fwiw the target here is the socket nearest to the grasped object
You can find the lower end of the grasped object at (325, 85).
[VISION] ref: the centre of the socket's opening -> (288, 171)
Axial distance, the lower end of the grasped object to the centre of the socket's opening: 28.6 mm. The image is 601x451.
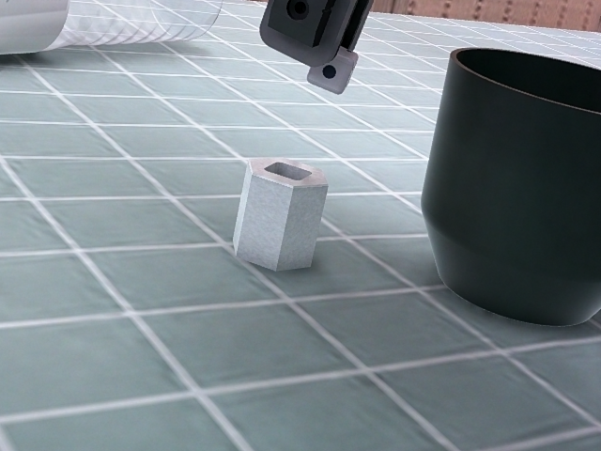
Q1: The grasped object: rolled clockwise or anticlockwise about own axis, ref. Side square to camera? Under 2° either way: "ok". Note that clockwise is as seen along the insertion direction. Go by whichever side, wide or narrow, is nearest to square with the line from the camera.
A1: clockwise
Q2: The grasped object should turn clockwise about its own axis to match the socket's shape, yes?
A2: yes
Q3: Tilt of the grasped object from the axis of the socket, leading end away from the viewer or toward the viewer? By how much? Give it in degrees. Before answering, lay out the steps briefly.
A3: Leading end at (325, 85)
10 mm back along its center line: (338, 53)
If it were straight, that would be at (332, 51)
The difference has a component of 0.4 px toward the viewer
At about 0.67 px/mm, that's 0.4 / 0.67 = 0.6 mm
Its rear end leans asin(0.6 / 10) = 3° that way, so its leading end points away from the viewer
Answer: away, 3°
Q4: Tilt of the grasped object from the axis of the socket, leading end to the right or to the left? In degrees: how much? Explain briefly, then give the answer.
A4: Leading end at (325, 85)
10 mm back along its center line: (338, 53)
If it were straight, that would be at (332, 51)
The difference has a component of 5.4 px to the right
At about 3.51 px/mm, that's 5.4 / 3.51 = 1.5 mm
Its rear end leans asin(1.5 / 10) = 9° that way, so its leading end points to the left
Answer: left, 9°
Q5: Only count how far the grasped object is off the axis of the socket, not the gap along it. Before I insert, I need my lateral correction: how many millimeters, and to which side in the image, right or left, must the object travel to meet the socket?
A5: 5.7 mm, left
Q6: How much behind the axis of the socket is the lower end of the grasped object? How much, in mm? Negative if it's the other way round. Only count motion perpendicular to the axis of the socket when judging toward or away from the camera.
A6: -3.1
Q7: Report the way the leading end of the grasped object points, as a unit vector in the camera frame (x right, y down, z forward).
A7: [-0.34, 0.85, 0.40]
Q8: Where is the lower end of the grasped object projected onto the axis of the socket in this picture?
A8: (307, 79)
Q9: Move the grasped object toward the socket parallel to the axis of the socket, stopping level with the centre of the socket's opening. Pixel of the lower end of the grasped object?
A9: (305, 178)
